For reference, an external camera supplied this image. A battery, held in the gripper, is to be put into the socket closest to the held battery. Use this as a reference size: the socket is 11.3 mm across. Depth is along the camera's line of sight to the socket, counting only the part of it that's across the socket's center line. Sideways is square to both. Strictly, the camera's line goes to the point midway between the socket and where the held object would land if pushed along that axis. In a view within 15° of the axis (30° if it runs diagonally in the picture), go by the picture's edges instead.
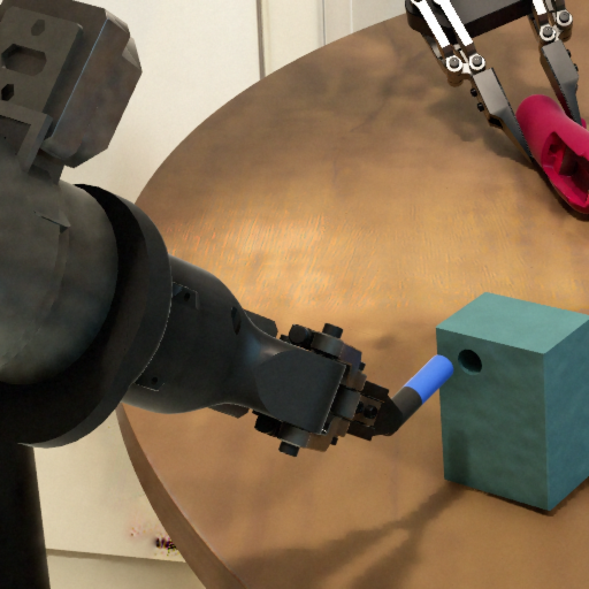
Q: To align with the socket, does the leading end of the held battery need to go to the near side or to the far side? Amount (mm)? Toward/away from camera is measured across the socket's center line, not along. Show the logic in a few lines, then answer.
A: Leading end at (444, 364), socket at (469, 362)
Gap along the axis ≈ 7.9 mm
Pushed straight in, it lands at (455, 356)
Its miss has a component of 7.9 px to the far side
Scale that way ≈ 1.85 px/mm
Offset = 7.9 / 1.85 = 4.3 mm
Answer: Near side, 4.3 mm
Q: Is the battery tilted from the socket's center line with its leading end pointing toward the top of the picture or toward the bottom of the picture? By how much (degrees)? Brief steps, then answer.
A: Leading end at (444, 364)
30 mm back along its center line: (402, 405)
If it were straight, that would be at (401, 395)
The difference has a component of 9.0 px toward the bottom of the picture
At about 2.59 px/mm, that's 9.0 / 2.59 = 3.5 mm
Its rear end leans asin(3.5 / 30) = 7° that way, so its leading end points toward the top of the picture
Answer: Up, 7°
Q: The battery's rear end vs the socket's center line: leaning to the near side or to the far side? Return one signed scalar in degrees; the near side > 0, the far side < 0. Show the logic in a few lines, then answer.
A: If it were straight, the battery would be seen about 43° from end-on
It's seen about 49° from end-on
Its rear end leans 49 - 43 = 6° to the far side, so its leading end points to the near side
Answer: -6
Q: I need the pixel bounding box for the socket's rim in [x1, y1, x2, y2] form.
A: [458, 349, 481, 375]
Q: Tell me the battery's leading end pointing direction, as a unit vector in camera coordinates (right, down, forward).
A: [0.59, -0.51, 0.62]
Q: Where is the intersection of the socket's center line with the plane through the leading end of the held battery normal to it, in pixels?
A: (459, 370)
